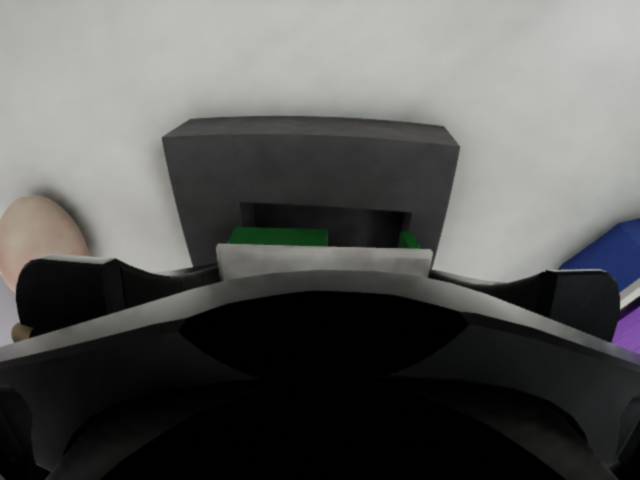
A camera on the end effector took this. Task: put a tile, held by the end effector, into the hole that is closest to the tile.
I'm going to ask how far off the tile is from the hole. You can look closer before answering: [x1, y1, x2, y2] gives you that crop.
[170, 110, 470, 410]
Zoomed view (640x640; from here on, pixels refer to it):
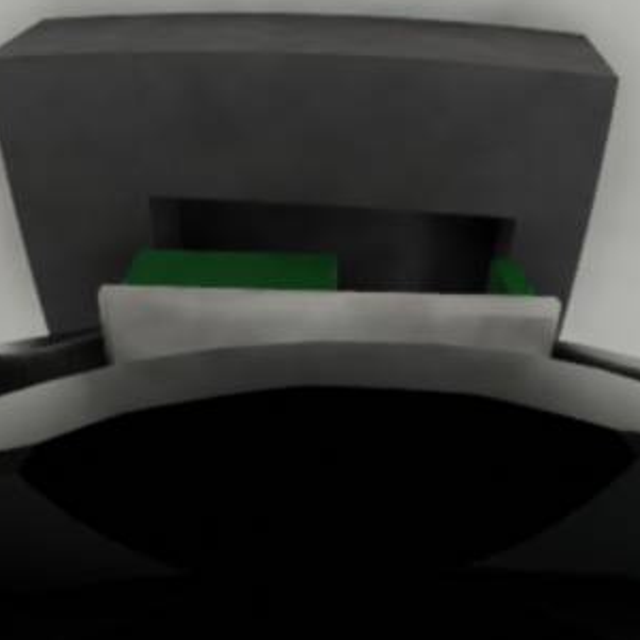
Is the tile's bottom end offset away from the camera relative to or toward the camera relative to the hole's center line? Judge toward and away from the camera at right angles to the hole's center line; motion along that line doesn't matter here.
Away
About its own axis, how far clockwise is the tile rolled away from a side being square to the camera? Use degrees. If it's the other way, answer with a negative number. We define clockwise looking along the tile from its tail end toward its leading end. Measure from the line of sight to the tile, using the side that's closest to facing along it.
2
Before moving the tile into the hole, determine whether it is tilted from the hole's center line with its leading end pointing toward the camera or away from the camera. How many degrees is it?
Away, 11°
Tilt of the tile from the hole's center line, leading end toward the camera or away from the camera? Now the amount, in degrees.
Away, 11°
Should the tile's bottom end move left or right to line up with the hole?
Left
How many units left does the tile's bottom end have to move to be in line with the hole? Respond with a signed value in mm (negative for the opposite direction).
1.1
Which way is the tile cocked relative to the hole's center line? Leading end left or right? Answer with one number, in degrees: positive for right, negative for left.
-5
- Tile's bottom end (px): [323, 381]
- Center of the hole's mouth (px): [327, 323]
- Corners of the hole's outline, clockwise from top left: [147, 196], [516, 218], [474, 425], [181, 401]
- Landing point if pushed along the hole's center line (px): [330, 339]
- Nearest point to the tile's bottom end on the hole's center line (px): [320, 364]
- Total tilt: 12°
